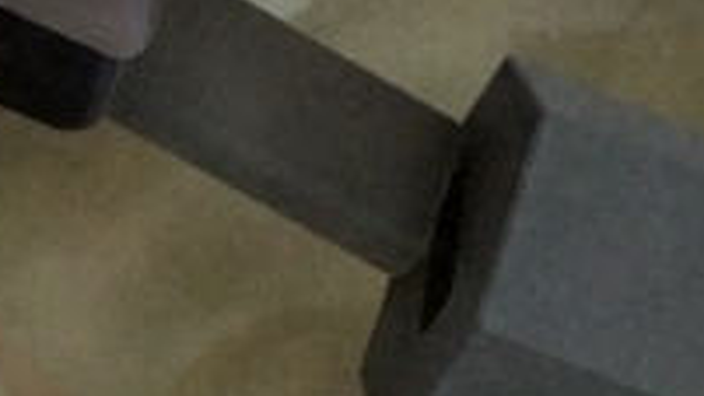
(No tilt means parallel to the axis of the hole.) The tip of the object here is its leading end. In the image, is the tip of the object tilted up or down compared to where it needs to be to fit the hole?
down
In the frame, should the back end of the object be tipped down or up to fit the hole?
down
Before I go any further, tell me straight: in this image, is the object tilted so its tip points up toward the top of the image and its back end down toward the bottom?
No
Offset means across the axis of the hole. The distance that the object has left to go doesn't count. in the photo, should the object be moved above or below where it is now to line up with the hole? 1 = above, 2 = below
2
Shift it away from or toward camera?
Toward
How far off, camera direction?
3.6 mm too far from the camera.
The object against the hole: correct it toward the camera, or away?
toward the camera
